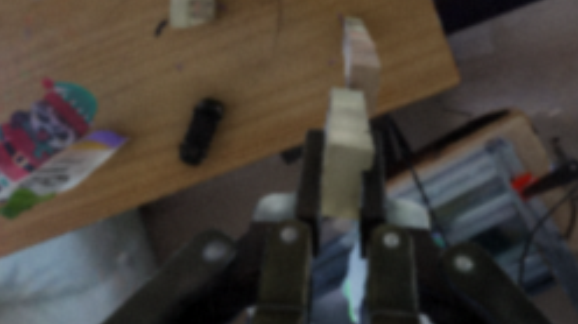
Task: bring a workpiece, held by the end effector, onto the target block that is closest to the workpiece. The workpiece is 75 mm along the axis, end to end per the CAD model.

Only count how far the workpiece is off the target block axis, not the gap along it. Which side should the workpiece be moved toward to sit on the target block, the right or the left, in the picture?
right
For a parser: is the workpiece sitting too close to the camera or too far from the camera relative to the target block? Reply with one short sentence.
It is too far from the camera.
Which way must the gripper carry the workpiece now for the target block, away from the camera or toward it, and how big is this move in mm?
Toward the camera, 9.8 mm.
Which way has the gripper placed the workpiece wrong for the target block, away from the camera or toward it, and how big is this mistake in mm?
Away from the camera, 9.8 mm.
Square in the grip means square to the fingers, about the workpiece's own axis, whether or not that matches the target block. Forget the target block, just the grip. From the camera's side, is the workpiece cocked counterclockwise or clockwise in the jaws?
clockwise
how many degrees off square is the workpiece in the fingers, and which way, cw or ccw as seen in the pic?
7° cw
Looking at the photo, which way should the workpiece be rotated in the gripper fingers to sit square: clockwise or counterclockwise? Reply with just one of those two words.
counterclockwise
